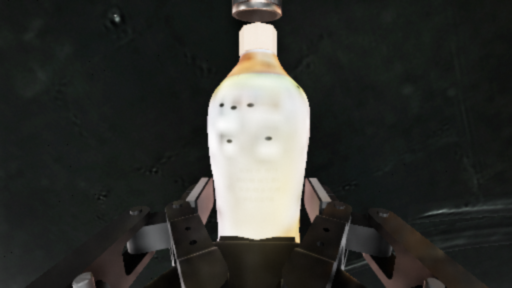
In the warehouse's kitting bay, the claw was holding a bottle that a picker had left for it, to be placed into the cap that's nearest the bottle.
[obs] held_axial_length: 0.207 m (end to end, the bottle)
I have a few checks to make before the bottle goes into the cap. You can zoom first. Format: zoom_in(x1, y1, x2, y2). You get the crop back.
zoom_in(160, 0, 360, 200)
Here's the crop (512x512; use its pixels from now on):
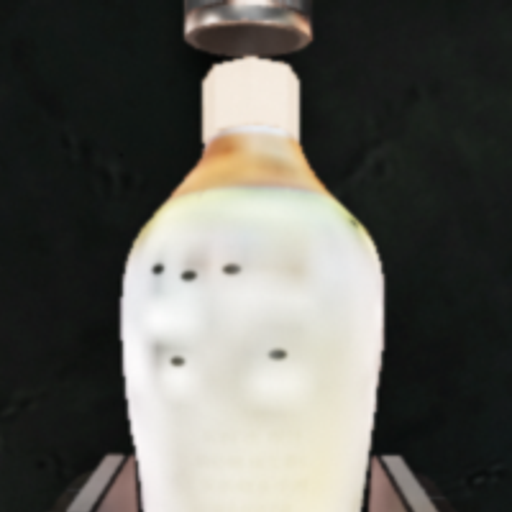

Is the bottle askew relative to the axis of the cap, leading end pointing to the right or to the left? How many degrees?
1° left

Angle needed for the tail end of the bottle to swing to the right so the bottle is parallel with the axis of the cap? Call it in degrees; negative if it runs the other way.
-1

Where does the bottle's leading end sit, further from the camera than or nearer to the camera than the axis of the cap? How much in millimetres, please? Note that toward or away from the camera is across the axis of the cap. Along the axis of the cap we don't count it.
Unclear from this view: probably between 1.0 mm nearer and 9.0 mm further. A closer look or another angle would help.

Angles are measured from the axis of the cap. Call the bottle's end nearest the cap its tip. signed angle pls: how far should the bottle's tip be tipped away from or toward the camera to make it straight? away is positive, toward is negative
-14°

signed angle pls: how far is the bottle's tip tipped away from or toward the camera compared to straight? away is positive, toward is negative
+14°
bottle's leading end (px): (251, 81)
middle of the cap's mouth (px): (247, 40)
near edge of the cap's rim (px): (247, 23)
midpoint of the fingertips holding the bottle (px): (252, 487)
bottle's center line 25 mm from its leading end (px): (251, 179)
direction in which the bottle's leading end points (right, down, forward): [0.00, -1.00, -0.06]
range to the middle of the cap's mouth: 15.7 cm
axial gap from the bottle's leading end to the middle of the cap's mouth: 8.4 mm
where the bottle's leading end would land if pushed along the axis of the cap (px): (251, 45)
